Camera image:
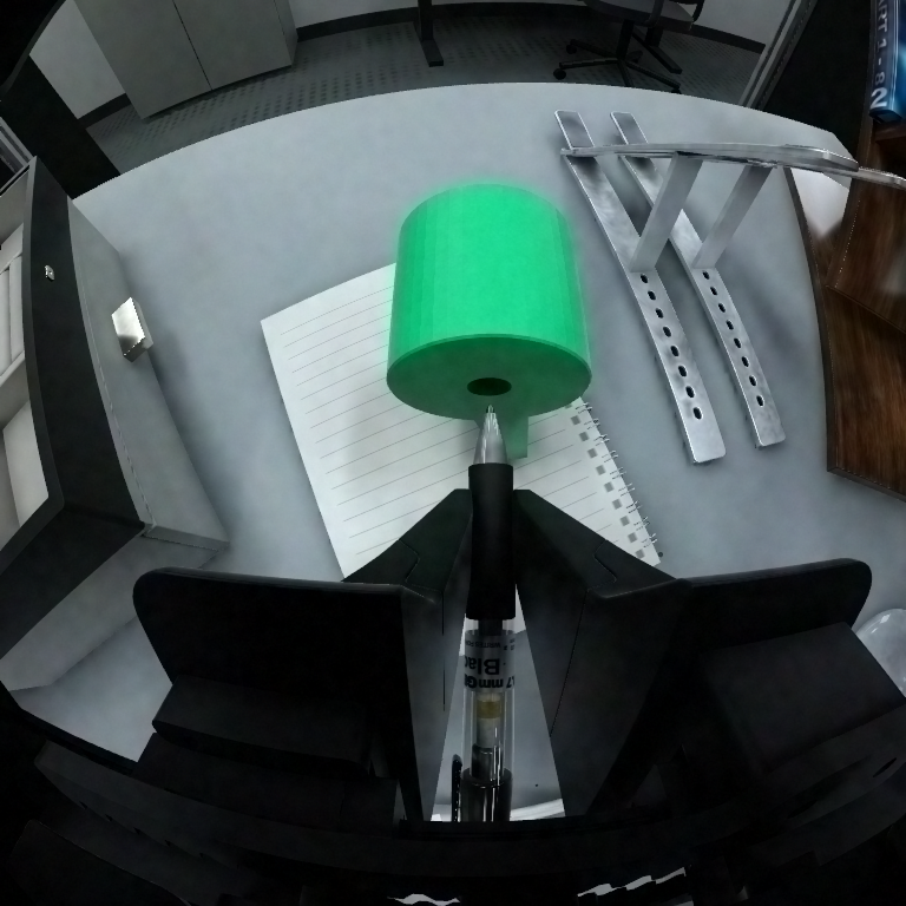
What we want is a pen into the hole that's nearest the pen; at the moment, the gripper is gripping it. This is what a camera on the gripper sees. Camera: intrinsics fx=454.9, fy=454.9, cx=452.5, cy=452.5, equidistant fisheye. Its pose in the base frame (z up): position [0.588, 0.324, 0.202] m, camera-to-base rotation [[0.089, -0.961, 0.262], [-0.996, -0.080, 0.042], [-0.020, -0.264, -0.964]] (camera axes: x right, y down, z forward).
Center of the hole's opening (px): x=489, y=387
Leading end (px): x=490, y=403
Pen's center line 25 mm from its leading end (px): x=491, y=500
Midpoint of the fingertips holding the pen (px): x=486, y=509
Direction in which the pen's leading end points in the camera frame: [0.01, -0.97, 0.25]
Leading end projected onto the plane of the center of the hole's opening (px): x=489, y=380
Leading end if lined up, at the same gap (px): x=489, y=410

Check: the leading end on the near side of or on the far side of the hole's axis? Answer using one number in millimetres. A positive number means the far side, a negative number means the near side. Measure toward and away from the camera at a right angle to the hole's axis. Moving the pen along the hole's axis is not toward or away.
-4.6

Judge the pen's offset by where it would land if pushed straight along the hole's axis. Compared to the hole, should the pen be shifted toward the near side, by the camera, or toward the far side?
Toward the far side, 4.6 mm.

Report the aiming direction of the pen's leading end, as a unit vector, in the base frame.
[1.00, 0.08, 0.02]

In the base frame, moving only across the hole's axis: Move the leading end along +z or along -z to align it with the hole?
-z

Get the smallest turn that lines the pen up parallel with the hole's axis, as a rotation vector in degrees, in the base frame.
[0, 1, 0]
